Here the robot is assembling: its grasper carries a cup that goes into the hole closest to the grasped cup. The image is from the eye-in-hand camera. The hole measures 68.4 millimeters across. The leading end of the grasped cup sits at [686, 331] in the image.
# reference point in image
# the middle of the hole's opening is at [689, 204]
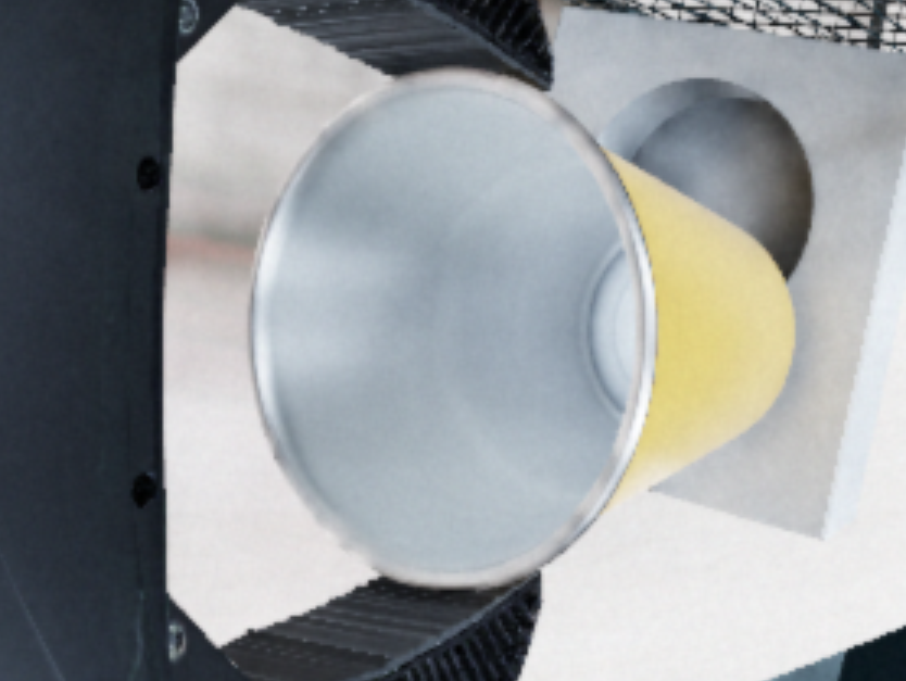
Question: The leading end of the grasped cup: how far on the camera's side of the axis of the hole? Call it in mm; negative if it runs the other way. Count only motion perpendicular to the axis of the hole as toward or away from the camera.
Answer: 6
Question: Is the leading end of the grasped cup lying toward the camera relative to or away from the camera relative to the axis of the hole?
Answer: toward
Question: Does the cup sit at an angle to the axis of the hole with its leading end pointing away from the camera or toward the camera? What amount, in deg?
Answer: toward, 0.3 degrees
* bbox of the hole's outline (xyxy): [576, 79, 813, 334]
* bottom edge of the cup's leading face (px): [670, 443]
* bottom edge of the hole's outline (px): [669, 333]
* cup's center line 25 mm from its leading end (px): [644, 331]
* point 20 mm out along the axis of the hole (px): [657, 195]
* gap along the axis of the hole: 3 mm
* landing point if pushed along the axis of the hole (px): [690, 331]
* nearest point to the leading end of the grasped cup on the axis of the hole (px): [685, 203]
